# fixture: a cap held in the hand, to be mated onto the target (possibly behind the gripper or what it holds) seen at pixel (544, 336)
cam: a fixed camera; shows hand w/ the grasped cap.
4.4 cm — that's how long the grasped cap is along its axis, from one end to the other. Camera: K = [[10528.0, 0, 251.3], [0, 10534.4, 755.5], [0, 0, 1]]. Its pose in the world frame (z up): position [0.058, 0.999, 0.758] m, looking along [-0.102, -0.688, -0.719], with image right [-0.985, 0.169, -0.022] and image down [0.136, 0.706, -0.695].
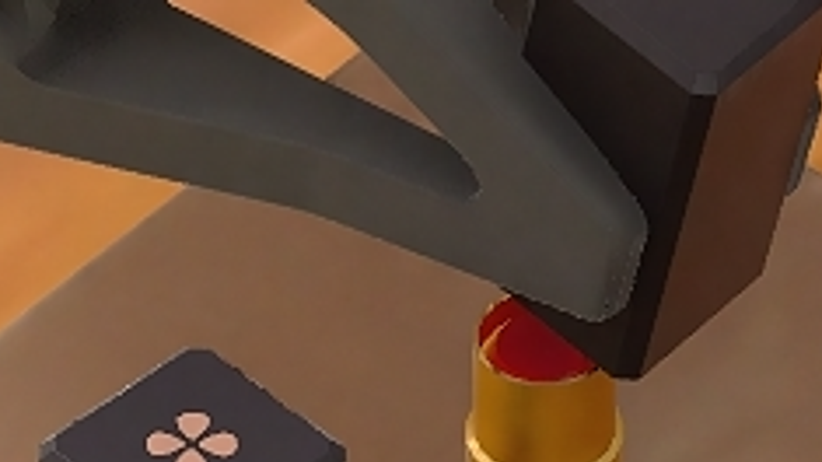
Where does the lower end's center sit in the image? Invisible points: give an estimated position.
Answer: [615, 258]
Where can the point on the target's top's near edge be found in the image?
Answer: [544, 386]
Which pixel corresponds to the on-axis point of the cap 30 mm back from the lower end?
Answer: [669, 58]
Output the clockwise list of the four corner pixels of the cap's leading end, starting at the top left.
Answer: [455, 253], [604, 128], [774, 264], [627, 390]
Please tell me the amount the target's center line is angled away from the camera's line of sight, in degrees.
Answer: 46°
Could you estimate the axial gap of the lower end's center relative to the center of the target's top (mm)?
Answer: 8.5 mm
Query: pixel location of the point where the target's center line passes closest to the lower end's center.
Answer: [544, 268]
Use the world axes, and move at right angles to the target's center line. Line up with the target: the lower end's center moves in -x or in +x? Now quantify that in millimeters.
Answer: +x, 6.6 mm
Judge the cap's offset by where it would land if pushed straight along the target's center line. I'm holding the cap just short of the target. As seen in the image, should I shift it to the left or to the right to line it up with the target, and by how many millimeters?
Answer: To the left, 6.4 mm
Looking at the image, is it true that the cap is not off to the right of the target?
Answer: No
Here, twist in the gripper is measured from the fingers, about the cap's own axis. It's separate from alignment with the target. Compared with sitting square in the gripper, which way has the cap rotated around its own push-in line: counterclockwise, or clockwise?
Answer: It has rotated counterclockwise, by 5 degrees.
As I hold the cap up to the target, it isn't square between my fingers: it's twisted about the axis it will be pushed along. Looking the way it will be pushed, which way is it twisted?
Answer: Counterclockwise
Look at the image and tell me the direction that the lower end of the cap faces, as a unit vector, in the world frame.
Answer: [0.12, -0.20, -0.97]
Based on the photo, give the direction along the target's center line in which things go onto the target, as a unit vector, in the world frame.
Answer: [0.00, 0.00, -1.00]
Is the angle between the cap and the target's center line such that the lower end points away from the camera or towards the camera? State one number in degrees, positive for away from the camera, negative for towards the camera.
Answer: 10
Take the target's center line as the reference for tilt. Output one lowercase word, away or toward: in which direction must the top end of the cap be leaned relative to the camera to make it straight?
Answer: away
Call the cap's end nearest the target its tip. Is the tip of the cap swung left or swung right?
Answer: It's swung left.
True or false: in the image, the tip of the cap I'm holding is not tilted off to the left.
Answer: False
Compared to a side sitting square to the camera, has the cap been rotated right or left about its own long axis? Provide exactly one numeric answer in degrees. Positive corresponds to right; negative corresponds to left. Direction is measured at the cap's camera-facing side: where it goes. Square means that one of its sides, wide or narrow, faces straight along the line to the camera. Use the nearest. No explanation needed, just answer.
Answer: -29
